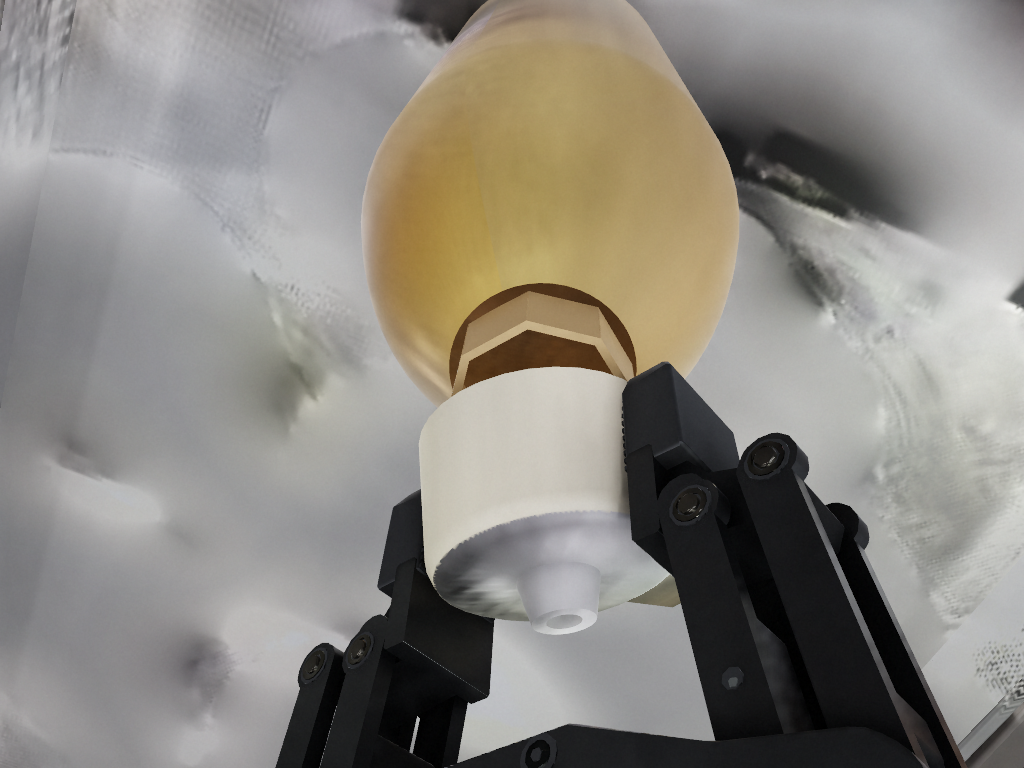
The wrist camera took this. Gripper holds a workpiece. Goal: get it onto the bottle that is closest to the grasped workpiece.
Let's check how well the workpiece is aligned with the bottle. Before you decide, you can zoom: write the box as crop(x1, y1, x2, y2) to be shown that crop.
crop(370, 270, 800, 700)
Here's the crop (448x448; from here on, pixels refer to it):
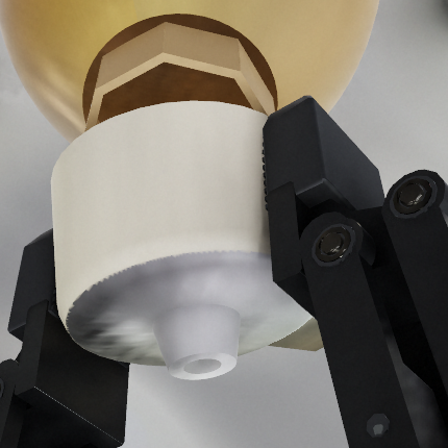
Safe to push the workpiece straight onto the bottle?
No. Swing the workpiece's rear end 8.4° to the left and 26.3° toward the viewer, pivoting on its leading end. Then slide it straight on.
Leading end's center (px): (174,170)
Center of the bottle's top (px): (177,144)
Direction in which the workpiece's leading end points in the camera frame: [-0.09, -0.80, 0.60]
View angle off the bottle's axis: 28.5°
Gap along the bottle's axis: 8.3 mm
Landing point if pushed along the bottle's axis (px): (175,144)
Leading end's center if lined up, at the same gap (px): (176,171)
